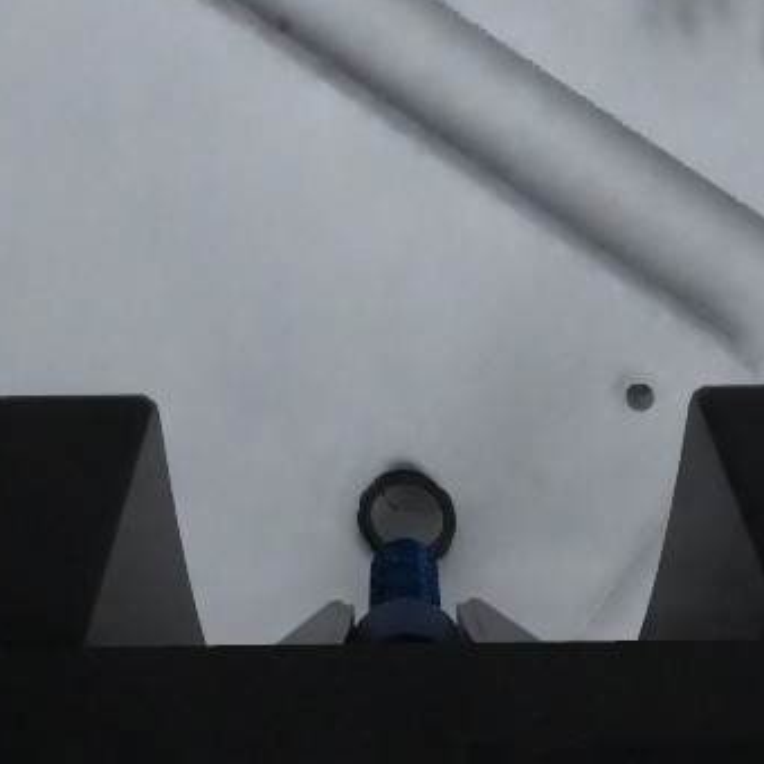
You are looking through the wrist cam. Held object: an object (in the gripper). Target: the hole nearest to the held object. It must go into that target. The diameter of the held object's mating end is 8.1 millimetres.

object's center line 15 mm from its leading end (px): (405, 632)
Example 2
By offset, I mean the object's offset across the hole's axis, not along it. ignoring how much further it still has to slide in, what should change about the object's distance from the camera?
make it closer
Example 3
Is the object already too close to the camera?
No
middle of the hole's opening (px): (406, 519)
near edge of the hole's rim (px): (413, 485)
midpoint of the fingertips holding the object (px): (399, 635)
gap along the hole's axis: 2 mm
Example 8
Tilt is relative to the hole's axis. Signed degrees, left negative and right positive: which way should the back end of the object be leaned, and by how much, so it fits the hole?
-5°
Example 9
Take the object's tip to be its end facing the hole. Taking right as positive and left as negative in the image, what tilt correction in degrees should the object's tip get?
5°
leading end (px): (403, 569)
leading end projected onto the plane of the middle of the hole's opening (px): (405, 559)
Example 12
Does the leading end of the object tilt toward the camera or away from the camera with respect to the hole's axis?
away
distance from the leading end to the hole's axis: 5 mm
